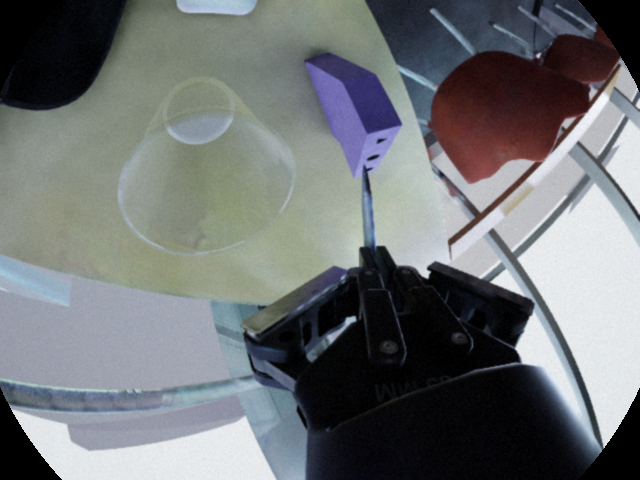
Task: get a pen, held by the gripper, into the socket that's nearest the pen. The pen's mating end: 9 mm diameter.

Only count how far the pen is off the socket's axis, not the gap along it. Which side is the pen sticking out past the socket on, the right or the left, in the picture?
left

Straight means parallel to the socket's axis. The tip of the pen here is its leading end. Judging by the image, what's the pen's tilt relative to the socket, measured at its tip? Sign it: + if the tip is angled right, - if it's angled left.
14°

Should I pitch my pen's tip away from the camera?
No.

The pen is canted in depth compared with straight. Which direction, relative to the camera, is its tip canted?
Away from the camera
